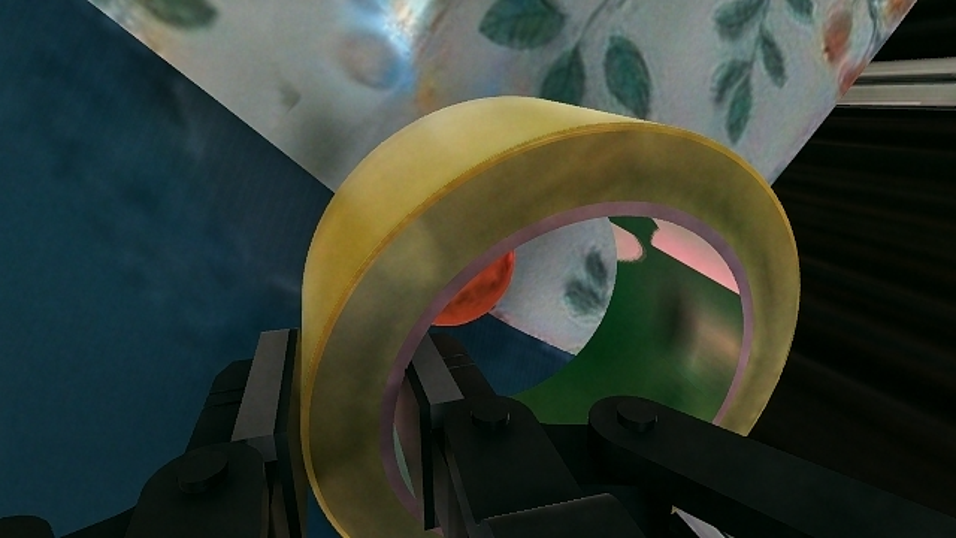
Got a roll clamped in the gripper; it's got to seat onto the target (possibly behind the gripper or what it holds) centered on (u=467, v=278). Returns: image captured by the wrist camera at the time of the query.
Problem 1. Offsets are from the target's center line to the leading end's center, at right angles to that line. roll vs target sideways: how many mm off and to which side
3.4 mm, right
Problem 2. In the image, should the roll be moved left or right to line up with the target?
Left
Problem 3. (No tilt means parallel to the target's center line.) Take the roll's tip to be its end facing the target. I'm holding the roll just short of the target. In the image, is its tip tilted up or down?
Up
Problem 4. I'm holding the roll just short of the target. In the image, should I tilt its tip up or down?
Down
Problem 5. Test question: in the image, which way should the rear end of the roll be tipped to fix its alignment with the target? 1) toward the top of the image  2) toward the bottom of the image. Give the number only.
1
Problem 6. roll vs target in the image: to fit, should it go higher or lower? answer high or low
low
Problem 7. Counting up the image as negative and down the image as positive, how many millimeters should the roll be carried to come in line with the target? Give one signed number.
+2.0 mm
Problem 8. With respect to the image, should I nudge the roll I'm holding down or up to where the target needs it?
down
